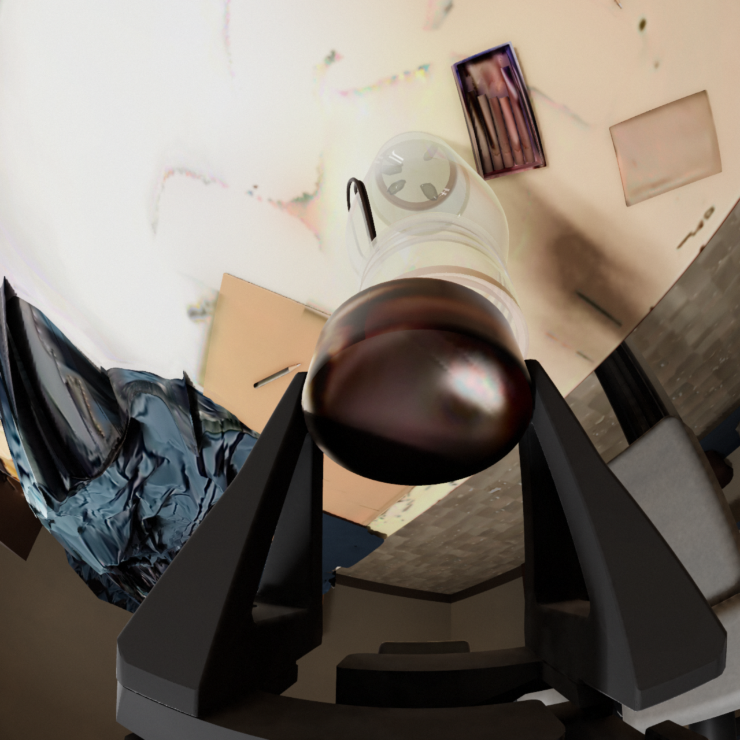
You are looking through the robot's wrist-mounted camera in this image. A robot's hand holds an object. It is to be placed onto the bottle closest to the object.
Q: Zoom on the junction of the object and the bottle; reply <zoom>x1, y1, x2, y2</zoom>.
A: <zoom>200, 120, 590, 510</zoom>
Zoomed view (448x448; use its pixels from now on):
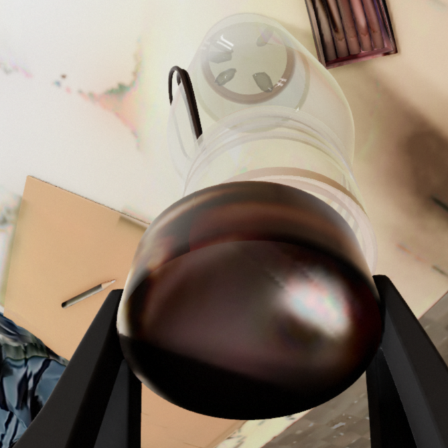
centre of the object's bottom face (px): (248, 284)
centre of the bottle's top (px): (278, 269)
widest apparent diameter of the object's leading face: 230 px
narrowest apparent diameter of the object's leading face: 180 px
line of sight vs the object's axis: 40 degrees
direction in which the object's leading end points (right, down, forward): [0.07, -0.65, 0.75]
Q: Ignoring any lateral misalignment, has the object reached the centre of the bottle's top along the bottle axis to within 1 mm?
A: yes
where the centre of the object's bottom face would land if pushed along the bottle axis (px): (248, 283)
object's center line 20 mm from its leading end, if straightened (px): (249, 350)
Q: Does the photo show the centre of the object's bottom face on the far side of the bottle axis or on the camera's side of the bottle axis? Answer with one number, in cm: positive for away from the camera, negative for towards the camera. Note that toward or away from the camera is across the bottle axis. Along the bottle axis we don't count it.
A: 0.3
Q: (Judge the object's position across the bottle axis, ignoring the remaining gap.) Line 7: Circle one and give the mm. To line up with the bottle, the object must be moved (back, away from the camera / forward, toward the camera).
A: Forward, toward the camera, 3 mm
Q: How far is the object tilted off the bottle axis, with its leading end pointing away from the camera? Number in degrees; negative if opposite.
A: 0
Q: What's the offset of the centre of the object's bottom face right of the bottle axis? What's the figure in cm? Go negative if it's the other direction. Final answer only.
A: -0.7
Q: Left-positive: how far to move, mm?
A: -7 mm
